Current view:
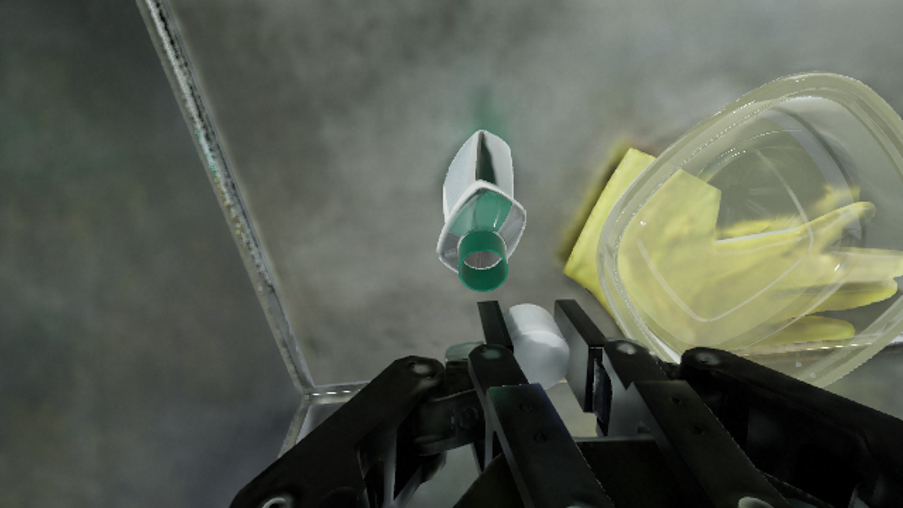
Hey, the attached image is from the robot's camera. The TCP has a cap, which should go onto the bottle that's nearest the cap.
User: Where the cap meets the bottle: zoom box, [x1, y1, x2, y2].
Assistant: [430, 230, 630, 430]
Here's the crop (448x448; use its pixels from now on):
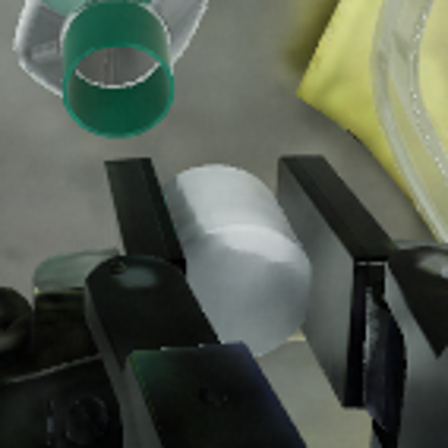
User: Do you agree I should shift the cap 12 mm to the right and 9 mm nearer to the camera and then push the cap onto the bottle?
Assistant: No. That move goes the wrong way. Tilt the cap's rear end 6° to the left and 8° further from the camera, pivoting on its leading end. Shift the cap 12 mm to the left and 9 mm nearer to the camera. Then slide it straight on.
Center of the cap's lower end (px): (209, 230)
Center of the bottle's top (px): (118, 91)
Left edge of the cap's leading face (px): (137, 242)
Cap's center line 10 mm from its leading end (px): (223, 264)
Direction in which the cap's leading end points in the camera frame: [-0.07, -0.35, 0.94]
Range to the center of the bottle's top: 19.1 cm
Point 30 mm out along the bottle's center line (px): (125, 192)
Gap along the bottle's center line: 30 mm
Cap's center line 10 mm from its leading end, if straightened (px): (216, 273)
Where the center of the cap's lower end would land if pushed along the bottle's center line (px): (190, 125)
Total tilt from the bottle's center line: 10°
